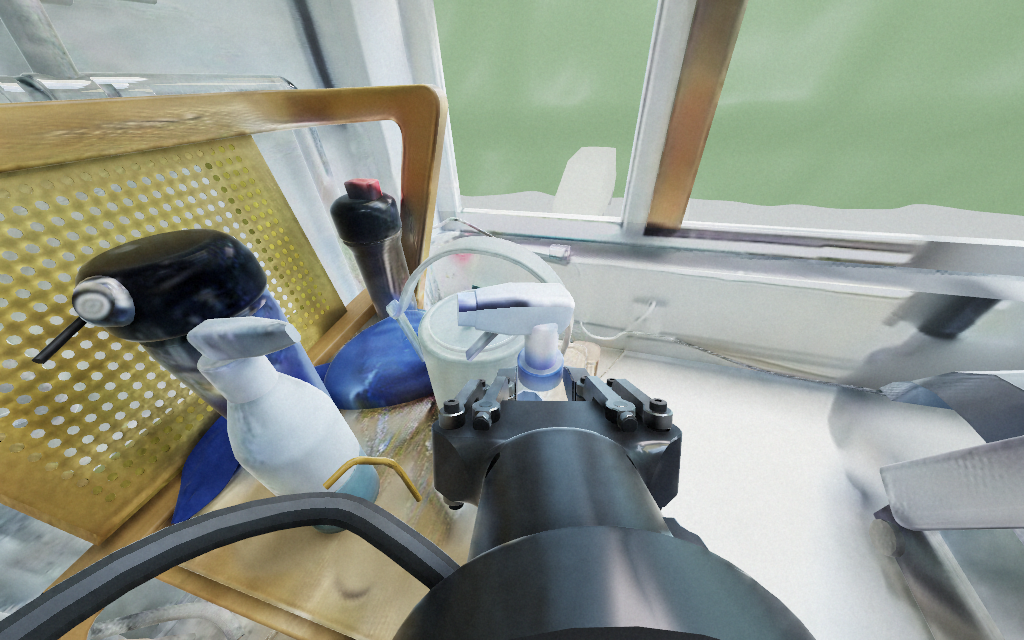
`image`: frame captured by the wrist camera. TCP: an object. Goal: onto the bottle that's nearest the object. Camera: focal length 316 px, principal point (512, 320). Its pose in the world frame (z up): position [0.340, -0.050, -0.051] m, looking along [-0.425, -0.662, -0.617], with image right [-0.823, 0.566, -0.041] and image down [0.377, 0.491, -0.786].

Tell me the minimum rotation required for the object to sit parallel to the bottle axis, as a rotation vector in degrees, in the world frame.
[1, 0, 0]
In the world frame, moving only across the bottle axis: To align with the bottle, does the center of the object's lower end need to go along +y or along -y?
-y
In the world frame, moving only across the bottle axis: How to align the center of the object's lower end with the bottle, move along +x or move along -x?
+x
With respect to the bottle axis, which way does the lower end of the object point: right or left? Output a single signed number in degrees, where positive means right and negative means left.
-1
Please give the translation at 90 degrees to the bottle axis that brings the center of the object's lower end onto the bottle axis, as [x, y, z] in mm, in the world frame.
[8.3, -4.6, 0.0]
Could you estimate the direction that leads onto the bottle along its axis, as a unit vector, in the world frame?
[0.00, 0.00, -1.00]
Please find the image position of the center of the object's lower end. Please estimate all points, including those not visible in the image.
(539, 373)
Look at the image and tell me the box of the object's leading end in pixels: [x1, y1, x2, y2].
[517, 357, 562, 391]
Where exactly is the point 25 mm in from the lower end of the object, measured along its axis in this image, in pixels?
(540, 348)
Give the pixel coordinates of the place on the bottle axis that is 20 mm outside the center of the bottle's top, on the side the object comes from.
(527, 386)
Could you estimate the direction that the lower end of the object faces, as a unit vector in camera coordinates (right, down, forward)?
[0.03, 0.78, 0.63]
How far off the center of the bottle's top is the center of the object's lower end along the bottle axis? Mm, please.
32.1 mm
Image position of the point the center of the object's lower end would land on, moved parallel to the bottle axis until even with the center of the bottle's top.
(539, 401)
